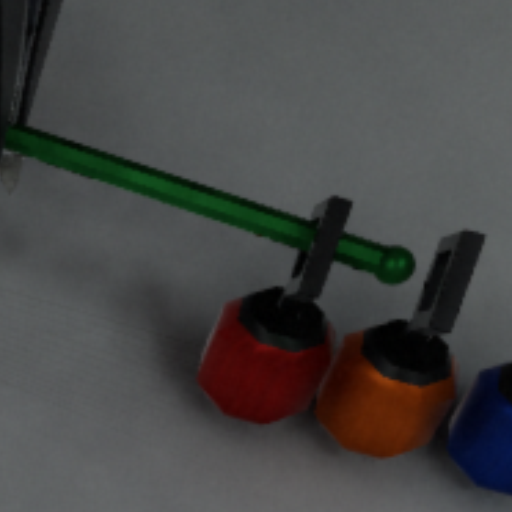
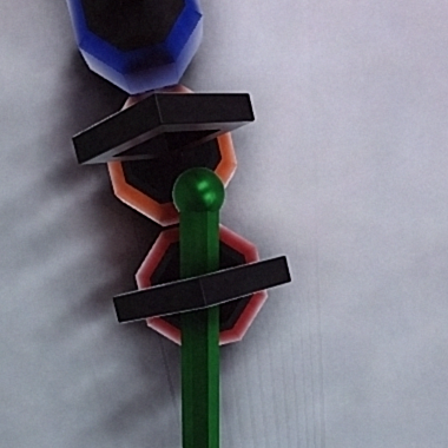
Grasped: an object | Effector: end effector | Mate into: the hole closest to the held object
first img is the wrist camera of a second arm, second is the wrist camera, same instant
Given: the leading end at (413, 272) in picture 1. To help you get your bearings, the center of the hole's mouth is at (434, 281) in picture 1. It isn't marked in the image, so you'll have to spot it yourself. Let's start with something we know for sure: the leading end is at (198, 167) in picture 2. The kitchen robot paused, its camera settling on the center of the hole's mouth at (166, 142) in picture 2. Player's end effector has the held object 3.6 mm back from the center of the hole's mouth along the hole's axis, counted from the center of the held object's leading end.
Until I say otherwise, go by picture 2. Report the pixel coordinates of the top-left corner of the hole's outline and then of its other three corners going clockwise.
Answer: (111, 156), (163, 131), (221, 128), (168, 151)

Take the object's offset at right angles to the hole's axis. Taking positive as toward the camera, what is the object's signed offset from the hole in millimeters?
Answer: +2.7 mm

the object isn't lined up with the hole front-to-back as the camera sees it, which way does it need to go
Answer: back, away from the camera

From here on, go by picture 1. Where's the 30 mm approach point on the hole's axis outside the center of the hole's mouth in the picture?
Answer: (213, 223)

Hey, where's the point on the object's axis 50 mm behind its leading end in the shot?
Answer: (64, 154)

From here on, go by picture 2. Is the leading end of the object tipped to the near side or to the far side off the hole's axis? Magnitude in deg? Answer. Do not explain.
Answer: Near side, 5°

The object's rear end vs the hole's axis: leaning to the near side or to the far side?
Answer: Far side

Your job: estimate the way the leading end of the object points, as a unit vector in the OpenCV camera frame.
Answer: [-0.01, -0.98, -0.19]

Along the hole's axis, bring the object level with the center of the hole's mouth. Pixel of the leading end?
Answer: (190, 131)

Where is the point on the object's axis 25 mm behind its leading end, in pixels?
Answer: (200, 405)

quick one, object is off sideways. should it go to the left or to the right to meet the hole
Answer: to the left

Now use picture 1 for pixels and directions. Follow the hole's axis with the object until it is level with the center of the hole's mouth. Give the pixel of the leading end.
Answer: (441, 279)
